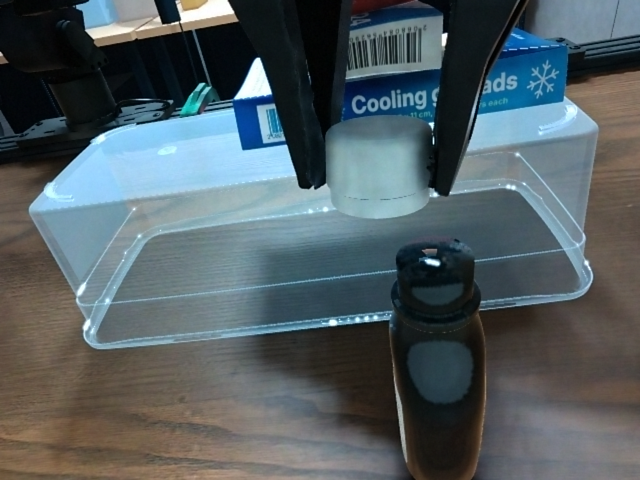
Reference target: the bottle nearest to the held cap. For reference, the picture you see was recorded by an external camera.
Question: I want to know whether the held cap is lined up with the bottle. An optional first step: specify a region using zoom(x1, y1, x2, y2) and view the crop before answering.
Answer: zoom(310, 70, 580, 340)
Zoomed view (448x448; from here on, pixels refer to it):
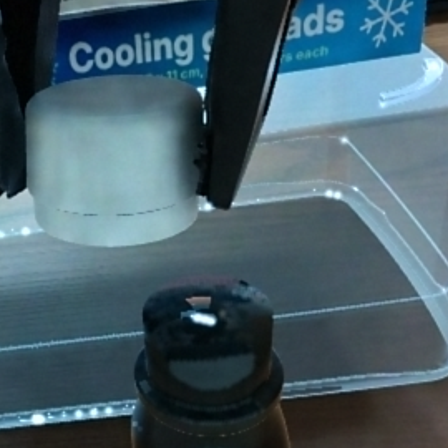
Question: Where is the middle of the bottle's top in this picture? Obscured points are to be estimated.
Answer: [206, 312]
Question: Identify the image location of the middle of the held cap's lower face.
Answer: [115, 212]
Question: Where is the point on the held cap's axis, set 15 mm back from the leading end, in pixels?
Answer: [113, 130]
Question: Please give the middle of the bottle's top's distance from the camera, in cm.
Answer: 14.3 cm
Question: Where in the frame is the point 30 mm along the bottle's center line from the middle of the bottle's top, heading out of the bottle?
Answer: [205, 173]
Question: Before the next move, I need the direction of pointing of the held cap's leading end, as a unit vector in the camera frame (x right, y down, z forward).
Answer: [0.09, 0.88, 0.47]
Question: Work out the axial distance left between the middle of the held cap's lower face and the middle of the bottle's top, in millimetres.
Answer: 22
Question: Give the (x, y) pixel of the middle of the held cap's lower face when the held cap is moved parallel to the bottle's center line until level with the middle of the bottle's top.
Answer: [124, 307]
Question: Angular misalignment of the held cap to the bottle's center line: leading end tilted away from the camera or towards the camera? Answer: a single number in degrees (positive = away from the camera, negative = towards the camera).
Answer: -9
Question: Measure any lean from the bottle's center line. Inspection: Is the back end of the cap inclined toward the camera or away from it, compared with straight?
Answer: The back end is inclined 9° away from the camera.
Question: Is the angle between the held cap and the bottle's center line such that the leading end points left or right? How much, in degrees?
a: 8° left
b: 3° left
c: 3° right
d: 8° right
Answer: b
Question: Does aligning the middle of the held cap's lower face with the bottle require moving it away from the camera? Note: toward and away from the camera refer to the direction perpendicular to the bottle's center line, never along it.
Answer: No
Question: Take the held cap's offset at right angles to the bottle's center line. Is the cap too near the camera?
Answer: No
